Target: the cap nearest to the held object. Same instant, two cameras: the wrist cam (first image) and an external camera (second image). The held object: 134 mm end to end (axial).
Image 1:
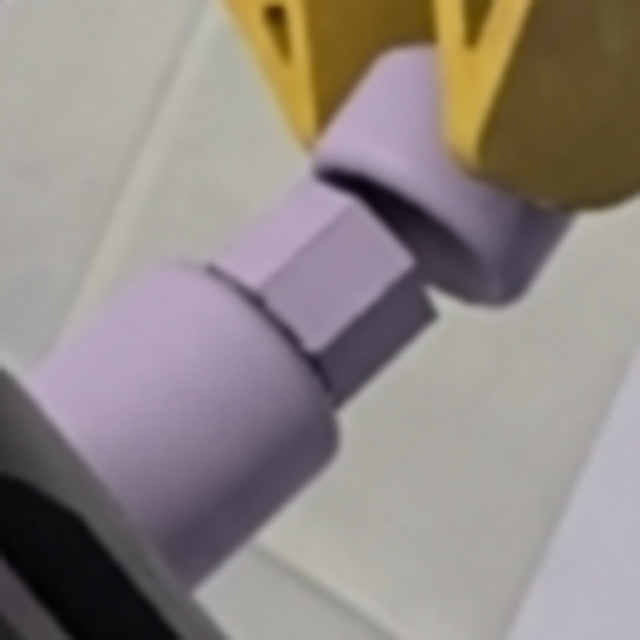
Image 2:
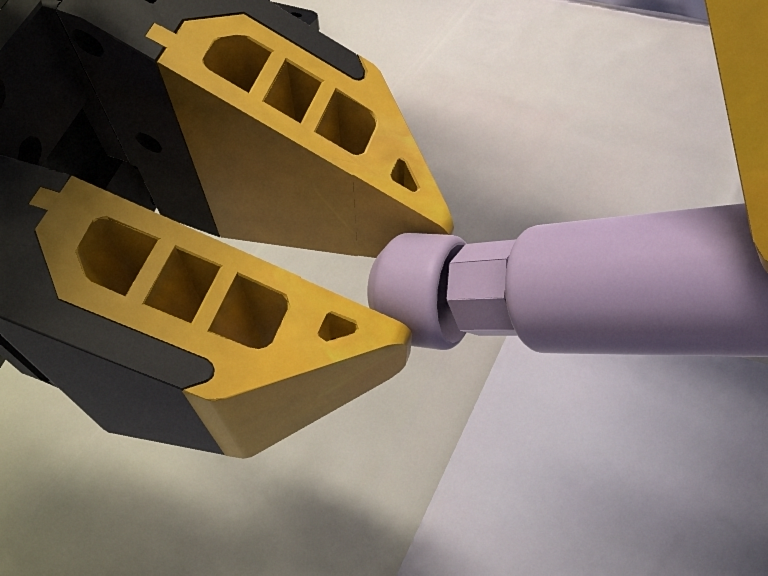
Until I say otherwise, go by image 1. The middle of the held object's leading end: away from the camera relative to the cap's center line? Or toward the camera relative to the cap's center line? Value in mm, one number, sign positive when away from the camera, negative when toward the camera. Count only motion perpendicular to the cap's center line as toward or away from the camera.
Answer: -1
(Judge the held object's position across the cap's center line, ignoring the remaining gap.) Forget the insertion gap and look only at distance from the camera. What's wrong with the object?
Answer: Too close to the camera.
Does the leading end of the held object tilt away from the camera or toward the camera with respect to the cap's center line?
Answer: Away
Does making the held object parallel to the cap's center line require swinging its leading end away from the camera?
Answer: No
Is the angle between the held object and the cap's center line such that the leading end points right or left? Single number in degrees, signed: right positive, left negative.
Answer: 12
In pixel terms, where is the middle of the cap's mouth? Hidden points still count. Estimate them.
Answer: (408, 237)
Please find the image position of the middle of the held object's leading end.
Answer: (364, 256)
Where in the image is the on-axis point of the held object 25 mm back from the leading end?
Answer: (144, 456)
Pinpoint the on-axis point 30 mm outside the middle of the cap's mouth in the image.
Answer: (201, 530)
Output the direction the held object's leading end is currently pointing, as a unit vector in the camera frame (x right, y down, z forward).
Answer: [0.72, -0.67, 0.18]
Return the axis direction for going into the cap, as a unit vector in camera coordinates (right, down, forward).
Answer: [0.58, -0.81, 0.09]
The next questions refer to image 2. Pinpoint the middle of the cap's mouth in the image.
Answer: (457, 293)
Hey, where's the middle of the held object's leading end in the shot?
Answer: (472, 290)
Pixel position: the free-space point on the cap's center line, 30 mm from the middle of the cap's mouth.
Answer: (623, 308)
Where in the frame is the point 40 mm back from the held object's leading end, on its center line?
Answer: (703, 279)
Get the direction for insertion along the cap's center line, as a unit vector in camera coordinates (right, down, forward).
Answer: [-0.87, -0.08, 0.48]
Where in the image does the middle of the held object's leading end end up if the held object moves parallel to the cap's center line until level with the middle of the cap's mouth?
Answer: (453, 288)
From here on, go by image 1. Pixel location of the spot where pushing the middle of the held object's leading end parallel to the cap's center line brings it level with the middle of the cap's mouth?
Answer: (388, 221)
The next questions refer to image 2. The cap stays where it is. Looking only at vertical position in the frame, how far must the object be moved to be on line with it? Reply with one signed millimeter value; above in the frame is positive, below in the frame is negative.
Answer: -1 mm
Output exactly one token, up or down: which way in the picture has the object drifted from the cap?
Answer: up
